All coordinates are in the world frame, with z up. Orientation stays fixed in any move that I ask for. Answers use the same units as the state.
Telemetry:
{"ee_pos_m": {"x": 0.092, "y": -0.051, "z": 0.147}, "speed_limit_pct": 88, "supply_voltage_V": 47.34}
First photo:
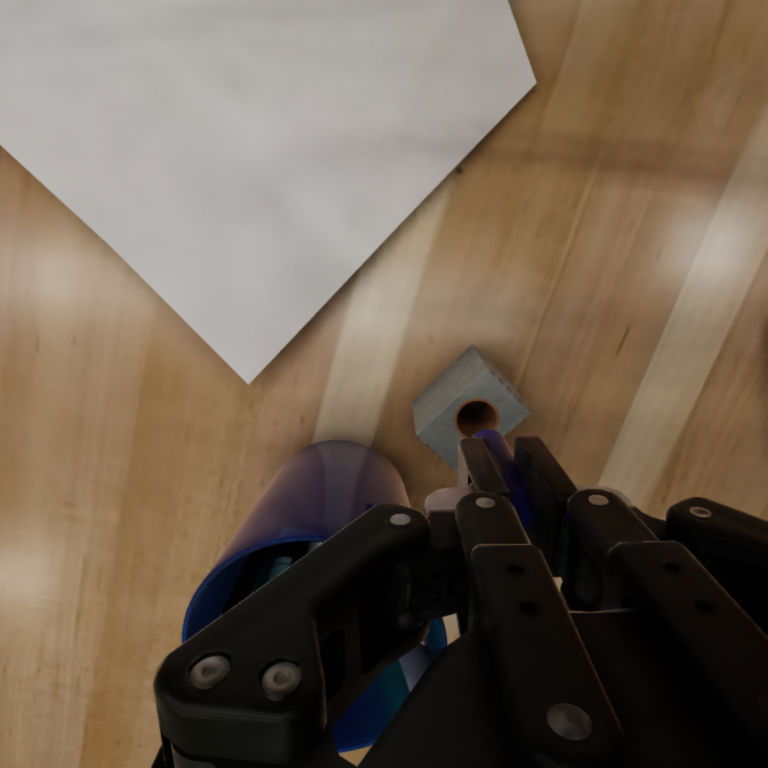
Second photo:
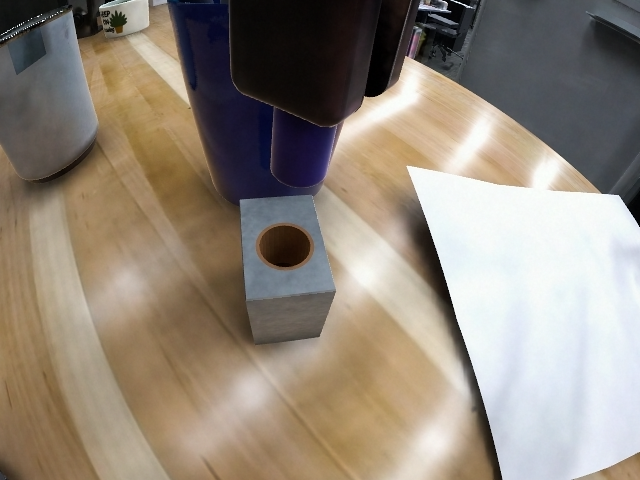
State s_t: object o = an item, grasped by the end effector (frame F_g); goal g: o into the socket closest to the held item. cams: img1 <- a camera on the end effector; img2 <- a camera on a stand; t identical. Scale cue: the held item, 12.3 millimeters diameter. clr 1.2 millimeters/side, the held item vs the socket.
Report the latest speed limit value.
88%
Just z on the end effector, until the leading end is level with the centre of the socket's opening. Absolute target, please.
{"x": 0.092, "y": -0.051, "z": 0.118}
